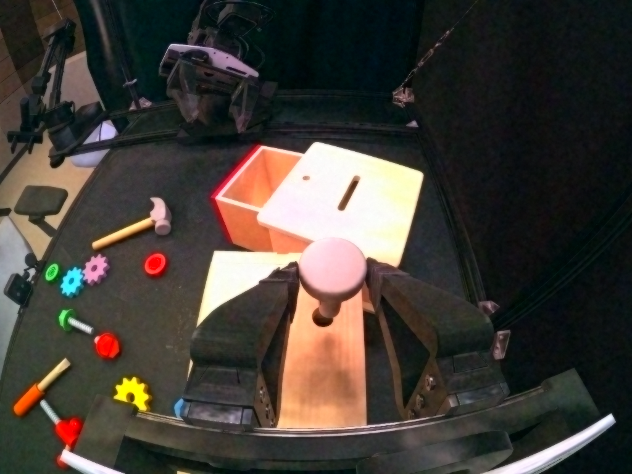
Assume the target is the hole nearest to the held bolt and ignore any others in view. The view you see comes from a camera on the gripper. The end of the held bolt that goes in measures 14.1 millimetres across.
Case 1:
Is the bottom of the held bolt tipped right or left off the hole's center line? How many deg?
0 degrees

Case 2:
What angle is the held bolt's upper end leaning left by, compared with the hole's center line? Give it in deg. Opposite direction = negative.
0

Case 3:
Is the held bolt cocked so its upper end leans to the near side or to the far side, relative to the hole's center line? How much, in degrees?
1 degree to the far side

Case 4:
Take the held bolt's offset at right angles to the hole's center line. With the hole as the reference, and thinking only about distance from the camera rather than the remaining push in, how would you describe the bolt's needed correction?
Further from the camera

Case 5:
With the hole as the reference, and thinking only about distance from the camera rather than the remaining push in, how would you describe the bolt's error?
Closer to the camera than the target

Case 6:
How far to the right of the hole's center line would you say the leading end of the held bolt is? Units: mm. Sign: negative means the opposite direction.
3.9

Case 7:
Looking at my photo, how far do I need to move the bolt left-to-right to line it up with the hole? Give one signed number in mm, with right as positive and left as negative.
-3.9 mm
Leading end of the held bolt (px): [329, 308]
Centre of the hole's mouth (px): [323, 316]
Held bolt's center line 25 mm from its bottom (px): [330, 291]
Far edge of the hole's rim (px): [324, 306]
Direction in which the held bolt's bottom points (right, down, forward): [0.01, 0.61, 0.79]
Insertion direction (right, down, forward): [0.00, 0.60, 0.80]
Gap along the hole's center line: 26.2 mm
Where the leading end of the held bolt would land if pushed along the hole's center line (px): [328, 322]
